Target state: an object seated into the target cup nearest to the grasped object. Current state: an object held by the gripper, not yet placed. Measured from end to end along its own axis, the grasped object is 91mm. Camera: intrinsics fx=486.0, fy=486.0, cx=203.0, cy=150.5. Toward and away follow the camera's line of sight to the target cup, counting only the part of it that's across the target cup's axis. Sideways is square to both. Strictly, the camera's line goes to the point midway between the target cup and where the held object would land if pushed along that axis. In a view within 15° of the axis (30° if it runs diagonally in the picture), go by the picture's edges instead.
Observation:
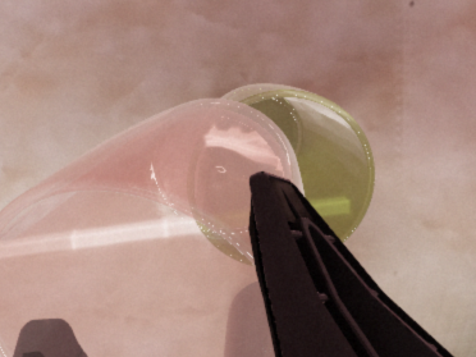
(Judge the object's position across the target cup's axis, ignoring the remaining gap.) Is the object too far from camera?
No
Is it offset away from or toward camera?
Toward
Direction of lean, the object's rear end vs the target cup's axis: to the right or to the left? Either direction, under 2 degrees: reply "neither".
left
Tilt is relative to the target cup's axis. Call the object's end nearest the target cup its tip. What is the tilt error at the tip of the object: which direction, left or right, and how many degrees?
Right, 20°
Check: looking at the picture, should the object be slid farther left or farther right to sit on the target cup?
Farther right
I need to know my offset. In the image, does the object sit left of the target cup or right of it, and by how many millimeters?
Left of it, 21 mm
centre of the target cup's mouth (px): (282, 185)
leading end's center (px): (220, 171)
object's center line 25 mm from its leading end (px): (203, 202)
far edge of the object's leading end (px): (249, 234)
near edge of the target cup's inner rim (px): (248, 104)
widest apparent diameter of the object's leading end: 155 px
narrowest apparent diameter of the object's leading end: 134 px
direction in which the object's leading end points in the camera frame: [0.27, -0.40, 0.88]
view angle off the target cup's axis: 23 degrees
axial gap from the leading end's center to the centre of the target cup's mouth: 1.6 cm
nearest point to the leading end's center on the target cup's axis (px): (289, 198)
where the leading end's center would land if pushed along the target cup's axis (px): (217, 159)
